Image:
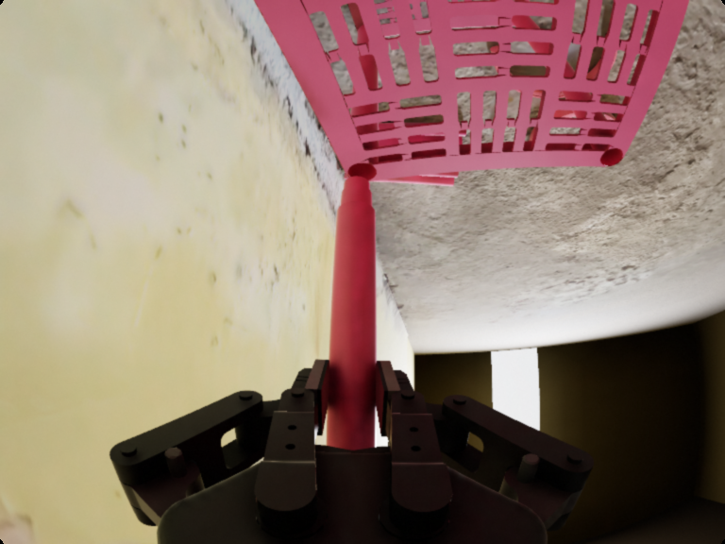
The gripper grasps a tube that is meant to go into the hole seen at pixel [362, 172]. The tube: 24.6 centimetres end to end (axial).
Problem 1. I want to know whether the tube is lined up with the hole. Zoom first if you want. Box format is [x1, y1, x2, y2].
[270, 110, 470, 310]
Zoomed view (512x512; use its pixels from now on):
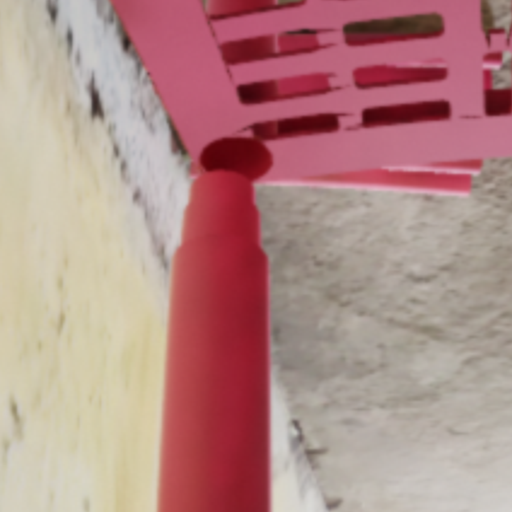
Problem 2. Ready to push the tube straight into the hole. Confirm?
Not yet. Swing the tube's back end 5.2° away from the viewer, pivoting on its leading end. Shift the tube 3.6 mm to the right and 9.5 mm away from the viewer. Then push it straight in.
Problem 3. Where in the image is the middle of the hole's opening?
[236, 159]
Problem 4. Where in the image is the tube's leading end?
[222, 193]
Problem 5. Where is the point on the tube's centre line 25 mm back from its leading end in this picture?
[220, 266]
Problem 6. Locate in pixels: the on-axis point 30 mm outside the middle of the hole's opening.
[233, 243]
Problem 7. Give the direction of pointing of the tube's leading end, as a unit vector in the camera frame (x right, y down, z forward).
[0.01, -0.90, 0.44]
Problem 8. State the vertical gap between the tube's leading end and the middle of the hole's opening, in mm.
19.8
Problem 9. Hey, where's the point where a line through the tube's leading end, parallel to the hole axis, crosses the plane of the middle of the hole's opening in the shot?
[224, 138]
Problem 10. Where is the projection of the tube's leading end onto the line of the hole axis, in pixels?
[234, 213]
